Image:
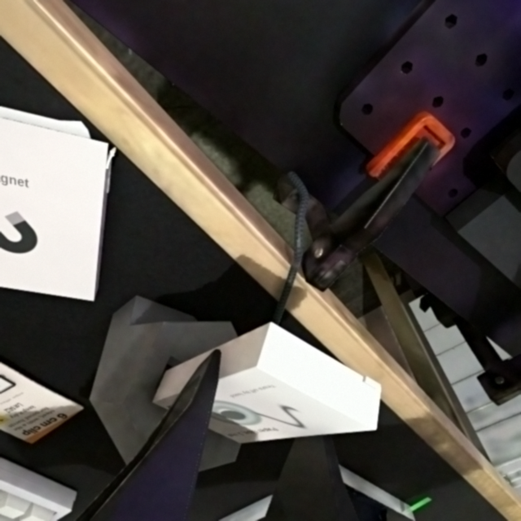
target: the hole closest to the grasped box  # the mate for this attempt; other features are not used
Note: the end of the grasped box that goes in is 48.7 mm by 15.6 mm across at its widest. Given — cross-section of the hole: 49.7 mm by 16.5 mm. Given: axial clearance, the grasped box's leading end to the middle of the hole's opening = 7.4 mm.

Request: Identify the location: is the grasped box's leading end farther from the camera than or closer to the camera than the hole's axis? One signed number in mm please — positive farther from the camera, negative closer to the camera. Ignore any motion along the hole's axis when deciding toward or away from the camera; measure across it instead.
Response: -2.8
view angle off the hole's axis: 36°
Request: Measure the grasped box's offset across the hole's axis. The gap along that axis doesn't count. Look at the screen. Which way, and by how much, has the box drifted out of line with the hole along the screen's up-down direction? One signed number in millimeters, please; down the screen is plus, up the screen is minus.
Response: +6.3 mm
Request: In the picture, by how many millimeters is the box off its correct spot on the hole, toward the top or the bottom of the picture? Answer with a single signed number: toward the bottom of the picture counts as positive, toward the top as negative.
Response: +6.3 mm
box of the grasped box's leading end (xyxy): [151, 370, 249, 444]
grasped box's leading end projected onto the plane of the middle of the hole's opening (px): (194, 406)
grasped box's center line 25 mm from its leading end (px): (229, 401)
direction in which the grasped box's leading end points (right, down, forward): [-0.55, 0.38, 0.75]
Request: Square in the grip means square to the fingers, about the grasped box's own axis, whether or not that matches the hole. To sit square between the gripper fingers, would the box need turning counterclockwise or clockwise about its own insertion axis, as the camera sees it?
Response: Clockwise
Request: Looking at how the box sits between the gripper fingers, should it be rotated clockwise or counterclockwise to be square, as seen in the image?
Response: Clockwise
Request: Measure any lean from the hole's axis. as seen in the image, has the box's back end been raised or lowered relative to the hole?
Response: it's been raised.
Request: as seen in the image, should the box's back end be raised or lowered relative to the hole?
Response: it should be lowered.
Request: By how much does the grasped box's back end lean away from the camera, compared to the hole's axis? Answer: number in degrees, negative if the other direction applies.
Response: -10
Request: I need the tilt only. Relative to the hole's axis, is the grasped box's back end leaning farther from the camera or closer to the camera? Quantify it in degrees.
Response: 10° closer
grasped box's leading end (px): (203, 407)
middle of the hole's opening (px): (201, 393)
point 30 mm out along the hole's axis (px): (240, 397)
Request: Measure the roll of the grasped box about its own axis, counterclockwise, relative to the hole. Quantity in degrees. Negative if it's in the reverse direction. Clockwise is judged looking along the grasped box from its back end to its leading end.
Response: -1
